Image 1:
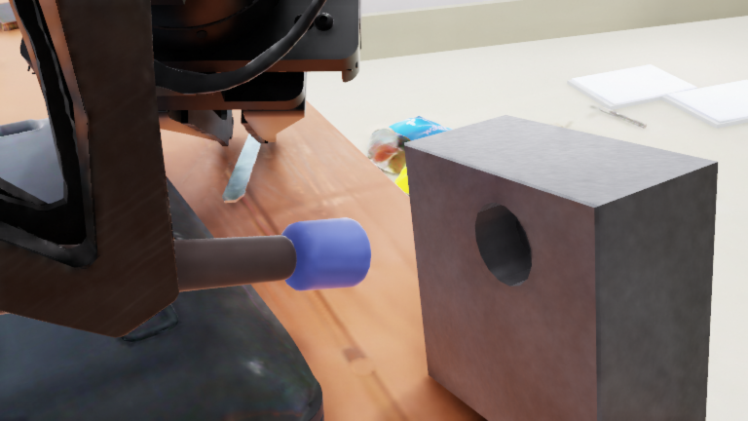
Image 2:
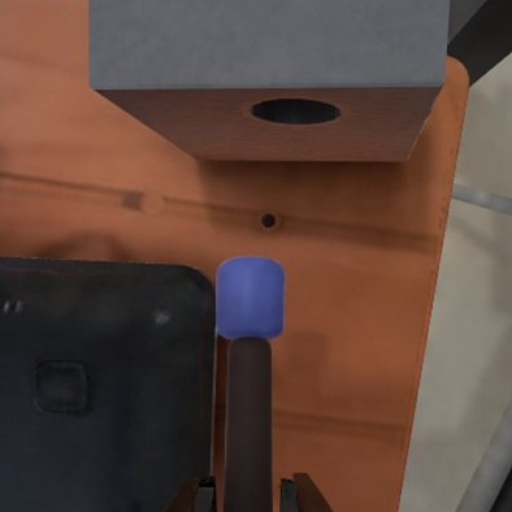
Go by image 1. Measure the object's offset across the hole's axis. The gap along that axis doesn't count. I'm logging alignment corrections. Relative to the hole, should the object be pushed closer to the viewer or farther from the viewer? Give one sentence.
It should be pushed closer to the viewer.
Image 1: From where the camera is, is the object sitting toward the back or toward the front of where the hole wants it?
back
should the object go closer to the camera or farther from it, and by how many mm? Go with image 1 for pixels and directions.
closer to the camera, 3.3 mm
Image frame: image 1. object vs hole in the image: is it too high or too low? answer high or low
high
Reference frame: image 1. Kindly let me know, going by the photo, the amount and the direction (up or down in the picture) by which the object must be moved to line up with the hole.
Down, 8.1 mm
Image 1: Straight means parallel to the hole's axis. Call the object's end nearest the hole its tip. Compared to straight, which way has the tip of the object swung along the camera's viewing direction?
Away from the camera
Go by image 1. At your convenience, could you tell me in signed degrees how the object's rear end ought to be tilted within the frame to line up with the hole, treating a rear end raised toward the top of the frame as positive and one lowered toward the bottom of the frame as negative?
-11.6°
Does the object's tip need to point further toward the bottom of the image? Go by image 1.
No
